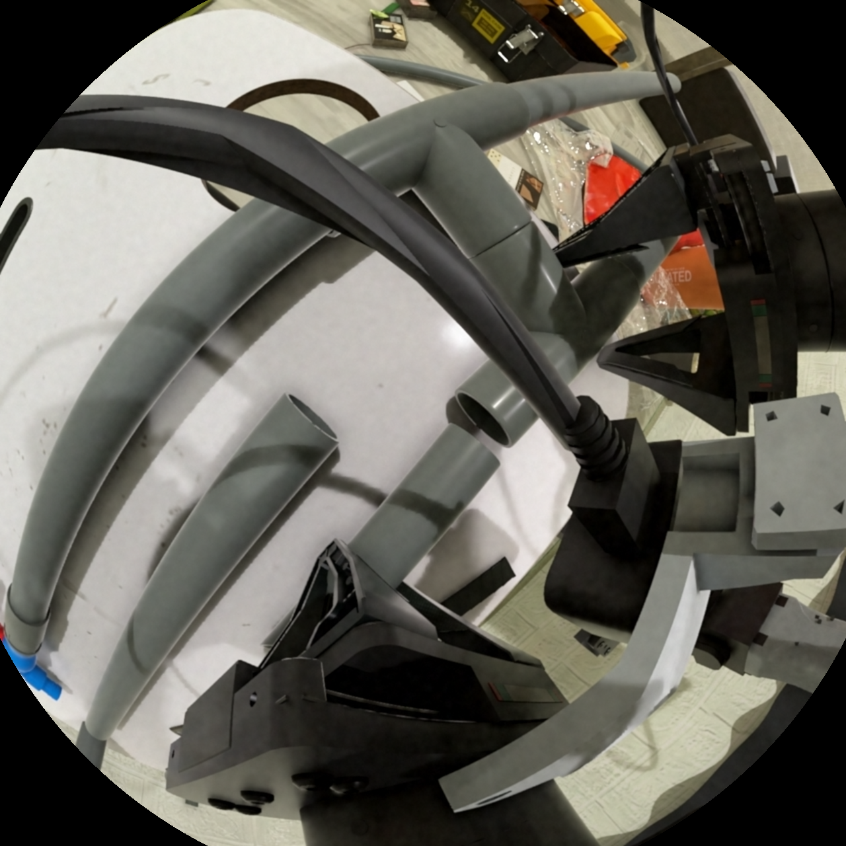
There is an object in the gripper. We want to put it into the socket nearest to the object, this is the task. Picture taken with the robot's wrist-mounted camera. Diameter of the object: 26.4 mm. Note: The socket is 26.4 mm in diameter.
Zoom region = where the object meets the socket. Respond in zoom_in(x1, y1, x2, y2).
zoom_in(300, 340, 570, 610)
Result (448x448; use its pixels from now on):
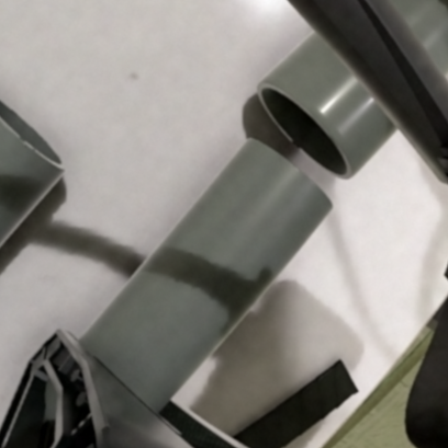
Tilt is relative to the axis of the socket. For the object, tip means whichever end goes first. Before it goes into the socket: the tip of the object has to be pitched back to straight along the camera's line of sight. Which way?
Away from the lens
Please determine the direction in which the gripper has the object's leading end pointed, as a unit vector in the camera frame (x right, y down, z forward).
[0.64, -0.76, 0.10]
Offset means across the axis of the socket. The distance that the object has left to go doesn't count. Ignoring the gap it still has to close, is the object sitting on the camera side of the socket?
No
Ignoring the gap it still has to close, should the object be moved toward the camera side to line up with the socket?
Yes
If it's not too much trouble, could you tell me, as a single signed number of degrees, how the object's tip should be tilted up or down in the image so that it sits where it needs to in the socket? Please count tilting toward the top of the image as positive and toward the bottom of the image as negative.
-7°
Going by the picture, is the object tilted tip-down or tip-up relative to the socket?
tip-up
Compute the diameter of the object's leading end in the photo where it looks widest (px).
111 px
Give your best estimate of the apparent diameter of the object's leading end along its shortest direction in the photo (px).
16 px
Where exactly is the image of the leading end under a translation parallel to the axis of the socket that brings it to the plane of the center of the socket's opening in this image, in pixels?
(316, 147)
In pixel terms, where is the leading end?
(290, 173)
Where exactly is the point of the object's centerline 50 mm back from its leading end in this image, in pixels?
(155, 333)
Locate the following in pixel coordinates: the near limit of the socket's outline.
(314, 119)
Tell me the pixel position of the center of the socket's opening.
(303, 131)
